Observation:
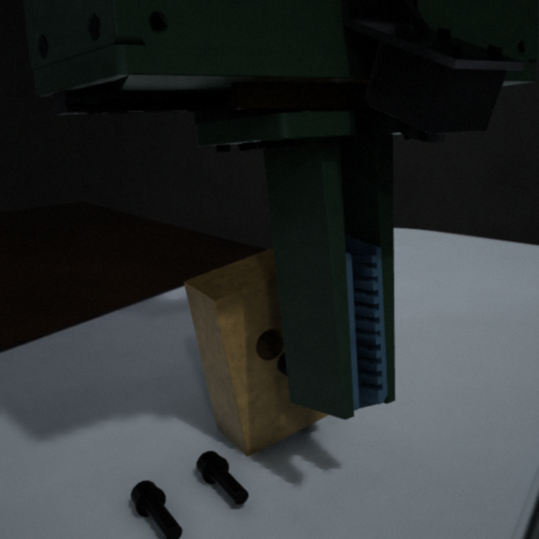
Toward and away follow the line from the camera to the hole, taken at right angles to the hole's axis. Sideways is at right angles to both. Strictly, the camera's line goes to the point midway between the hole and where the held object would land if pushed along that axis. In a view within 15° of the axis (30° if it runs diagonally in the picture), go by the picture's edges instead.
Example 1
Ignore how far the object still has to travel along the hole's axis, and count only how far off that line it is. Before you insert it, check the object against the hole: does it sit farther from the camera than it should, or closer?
Farther
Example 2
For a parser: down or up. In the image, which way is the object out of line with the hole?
down
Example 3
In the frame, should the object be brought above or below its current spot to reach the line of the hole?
Above
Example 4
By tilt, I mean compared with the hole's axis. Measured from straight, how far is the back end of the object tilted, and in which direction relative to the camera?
7°, away from the camera
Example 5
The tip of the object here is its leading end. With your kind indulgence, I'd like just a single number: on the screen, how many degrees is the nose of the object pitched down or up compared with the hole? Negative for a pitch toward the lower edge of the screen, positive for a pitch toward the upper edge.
-5°
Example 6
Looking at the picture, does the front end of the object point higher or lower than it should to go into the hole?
lower
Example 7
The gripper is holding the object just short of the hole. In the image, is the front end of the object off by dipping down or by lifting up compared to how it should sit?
down
